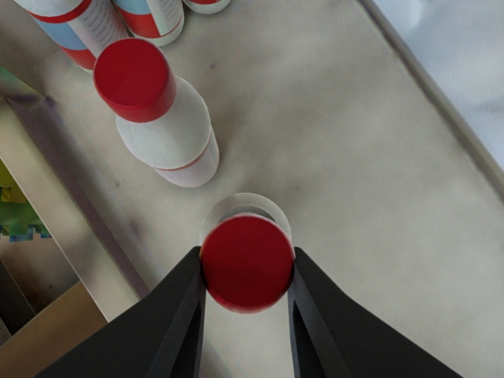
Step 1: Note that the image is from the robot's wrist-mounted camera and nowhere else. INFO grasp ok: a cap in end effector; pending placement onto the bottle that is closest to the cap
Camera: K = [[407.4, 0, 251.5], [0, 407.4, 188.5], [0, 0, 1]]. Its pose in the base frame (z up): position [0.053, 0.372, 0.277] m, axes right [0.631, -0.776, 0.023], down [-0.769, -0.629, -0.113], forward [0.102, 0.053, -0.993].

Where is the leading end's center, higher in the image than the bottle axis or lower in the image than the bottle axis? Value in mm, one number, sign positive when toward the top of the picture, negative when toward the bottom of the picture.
-7.6

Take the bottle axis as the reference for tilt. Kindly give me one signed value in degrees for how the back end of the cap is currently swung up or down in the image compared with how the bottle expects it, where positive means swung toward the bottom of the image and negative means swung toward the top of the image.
-12°

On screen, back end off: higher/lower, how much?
Higher, 12°

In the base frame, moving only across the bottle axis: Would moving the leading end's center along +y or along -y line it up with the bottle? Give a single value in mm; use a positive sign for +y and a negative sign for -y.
4.8

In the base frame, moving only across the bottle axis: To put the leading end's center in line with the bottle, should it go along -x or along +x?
+x

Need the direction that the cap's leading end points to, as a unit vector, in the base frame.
[-0.16, -0.13, -0.98]

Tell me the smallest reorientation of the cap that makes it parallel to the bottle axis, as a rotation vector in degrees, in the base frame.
[8, -9, 0]
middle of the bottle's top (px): (246, 240)
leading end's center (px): (247, 267)
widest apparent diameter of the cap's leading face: 90 px
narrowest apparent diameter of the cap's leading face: 89 px
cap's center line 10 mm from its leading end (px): (247, 262)
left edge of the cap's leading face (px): (202, 267)
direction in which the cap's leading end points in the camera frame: [-0.02, 0.31, 0.95]
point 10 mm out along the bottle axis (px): (247, 240)
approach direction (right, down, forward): [-0.02, 0.11, 0.99]

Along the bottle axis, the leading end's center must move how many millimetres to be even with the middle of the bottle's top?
Unclear from nearly end-on: roughly 0 to 13 mm. A look from the side would help.
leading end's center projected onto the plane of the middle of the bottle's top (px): (246, 265)
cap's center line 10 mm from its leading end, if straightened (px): (247, 270)
